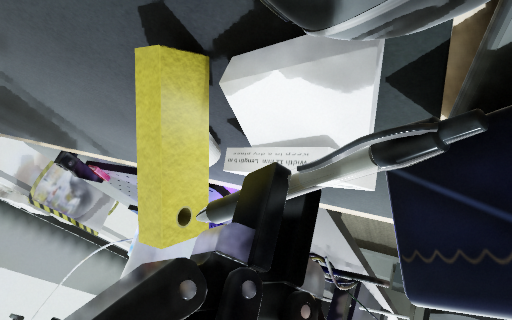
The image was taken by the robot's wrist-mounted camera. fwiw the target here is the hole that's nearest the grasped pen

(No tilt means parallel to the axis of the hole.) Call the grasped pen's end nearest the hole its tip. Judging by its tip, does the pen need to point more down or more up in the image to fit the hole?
up
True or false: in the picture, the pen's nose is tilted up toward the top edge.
False
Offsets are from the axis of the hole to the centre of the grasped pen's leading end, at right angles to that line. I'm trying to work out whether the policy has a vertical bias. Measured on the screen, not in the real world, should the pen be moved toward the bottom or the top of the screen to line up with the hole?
Bottom
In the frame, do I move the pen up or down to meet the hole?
down
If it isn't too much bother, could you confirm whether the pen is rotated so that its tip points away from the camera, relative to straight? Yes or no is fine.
Yes
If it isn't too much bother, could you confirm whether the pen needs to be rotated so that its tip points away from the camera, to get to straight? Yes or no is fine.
No
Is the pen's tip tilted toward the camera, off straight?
No.
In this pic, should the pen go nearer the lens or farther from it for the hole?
Nearer
